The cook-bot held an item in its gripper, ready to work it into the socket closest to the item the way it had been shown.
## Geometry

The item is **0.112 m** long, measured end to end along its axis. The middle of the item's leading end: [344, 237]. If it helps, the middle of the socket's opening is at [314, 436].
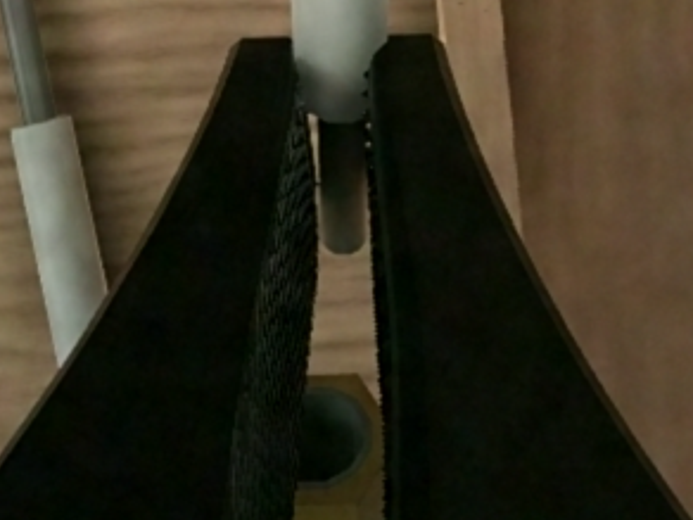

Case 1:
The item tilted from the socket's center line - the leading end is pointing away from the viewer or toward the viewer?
away

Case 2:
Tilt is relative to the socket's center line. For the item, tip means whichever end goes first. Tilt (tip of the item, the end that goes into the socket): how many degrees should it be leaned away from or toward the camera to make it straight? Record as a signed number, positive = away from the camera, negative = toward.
-10°

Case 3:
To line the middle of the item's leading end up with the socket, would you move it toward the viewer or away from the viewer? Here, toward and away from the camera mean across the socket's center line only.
toward

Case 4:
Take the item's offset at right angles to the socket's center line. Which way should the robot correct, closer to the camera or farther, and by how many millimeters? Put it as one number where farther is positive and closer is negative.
-9.6 mm

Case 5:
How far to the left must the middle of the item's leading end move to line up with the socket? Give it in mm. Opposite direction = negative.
4.1

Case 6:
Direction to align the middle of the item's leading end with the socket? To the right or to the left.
left

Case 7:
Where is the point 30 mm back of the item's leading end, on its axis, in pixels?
[340, 26]

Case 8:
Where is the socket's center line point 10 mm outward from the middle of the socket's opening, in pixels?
[310, 370]

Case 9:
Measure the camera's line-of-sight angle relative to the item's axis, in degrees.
35°

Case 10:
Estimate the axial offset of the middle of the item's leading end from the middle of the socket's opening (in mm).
17.7 mm

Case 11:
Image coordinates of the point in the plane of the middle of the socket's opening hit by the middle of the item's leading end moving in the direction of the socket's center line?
[349, 354]
